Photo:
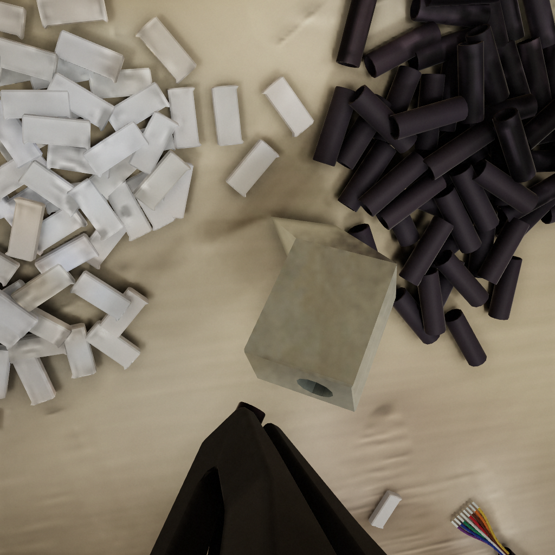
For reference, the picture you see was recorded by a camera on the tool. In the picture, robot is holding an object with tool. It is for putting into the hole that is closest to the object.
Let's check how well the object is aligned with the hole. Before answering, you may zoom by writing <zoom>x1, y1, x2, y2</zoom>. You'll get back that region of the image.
<zoom>180, 300, 370, 490</zoom>
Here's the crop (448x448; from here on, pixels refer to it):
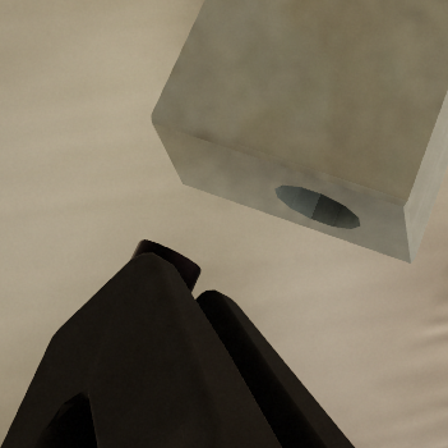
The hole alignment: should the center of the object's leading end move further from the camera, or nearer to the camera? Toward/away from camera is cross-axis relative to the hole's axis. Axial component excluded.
Nearer
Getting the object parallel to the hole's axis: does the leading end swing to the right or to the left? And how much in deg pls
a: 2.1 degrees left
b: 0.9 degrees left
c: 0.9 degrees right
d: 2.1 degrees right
a
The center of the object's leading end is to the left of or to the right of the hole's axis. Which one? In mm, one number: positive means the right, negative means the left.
-11.1
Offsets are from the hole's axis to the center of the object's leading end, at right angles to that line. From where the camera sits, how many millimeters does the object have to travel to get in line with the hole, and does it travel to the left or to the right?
11.1 mm, to the right
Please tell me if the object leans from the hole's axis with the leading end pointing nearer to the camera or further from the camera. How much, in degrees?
Nearer, 4.4 degrees
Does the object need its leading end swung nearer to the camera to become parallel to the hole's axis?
No
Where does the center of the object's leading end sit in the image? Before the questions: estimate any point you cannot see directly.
(171, 254)
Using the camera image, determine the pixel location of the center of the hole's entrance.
(317, 207)
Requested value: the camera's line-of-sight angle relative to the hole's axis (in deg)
73.1 degrees
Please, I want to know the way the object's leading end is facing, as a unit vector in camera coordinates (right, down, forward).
[0.42, -0.83, 0.36]
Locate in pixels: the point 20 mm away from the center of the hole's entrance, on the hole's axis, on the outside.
(236, 414)
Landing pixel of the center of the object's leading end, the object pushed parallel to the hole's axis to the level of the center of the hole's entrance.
(204, 178)
